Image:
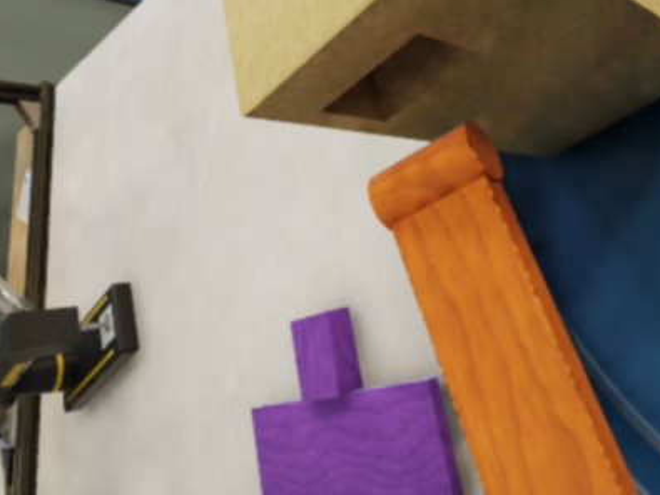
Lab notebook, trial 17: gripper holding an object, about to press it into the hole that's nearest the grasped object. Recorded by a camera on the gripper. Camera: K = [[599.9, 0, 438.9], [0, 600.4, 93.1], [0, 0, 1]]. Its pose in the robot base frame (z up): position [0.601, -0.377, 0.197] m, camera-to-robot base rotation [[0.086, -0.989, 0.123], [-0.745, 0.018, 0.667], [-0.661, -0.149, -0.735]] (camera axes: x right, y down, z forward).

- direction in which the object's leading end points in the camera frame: [-0.36, -0.85, 0.38]

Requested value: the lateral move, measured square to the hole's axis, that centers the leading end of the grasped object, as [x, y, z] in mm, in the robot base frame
[2.0, -3.7, 6.3]
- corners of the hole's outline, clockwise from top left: (320, 111), (418, 33), (480, 53), (385, 121)

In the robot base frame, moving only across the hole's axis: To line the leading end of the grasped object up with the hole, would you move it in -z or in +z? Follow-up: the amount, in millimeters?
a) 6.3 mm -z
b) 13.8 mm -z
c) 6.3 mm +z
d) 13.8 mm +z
c
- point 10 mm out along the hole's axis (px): (411, 123)

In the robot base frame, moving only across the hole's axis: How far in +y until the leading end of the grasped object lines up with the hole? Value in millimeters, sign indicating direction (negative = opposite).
-3.7

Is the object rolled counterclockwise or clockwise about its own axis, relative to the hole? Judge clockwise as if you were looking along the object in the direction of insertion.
clockwise

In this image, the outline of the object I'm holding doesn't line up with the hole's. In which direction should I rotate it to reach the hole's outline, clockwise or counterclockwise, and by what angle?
Counterclockwise, 13°.
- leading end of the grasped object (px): (423, 149)

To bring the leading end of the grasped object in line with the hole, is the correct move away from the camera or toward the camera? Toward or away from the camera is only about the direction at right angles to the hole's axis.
toward

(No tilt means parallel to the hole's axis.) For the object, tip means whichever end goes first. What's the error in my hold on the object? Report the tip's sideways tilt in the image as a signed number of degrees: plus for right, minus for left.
-5°

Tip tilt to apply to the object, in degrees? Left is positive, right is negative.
-5°
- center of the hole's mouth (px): (399, 82)
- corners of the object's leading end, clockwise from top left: (366, 174), (463, 117), (480, 124), (387, 177)
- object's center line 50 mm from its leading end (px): (517, 386)
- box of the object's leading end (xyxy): [366, 117, 480, 177]
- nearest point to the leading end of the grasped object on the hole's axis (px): (416, 138)
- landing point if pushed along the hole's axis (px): (407, 96)

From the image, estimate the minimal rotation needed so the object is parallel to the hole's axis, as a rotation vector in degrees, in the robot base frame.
[-2, 4, -2]

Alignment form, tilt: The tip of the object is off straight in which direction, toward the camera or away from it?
The tip is off straight by 2° toward the camera.

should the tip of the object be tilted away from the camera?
yes

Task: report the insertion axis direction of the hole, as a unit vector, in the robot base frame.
[0.88, 0.48, 0.00]
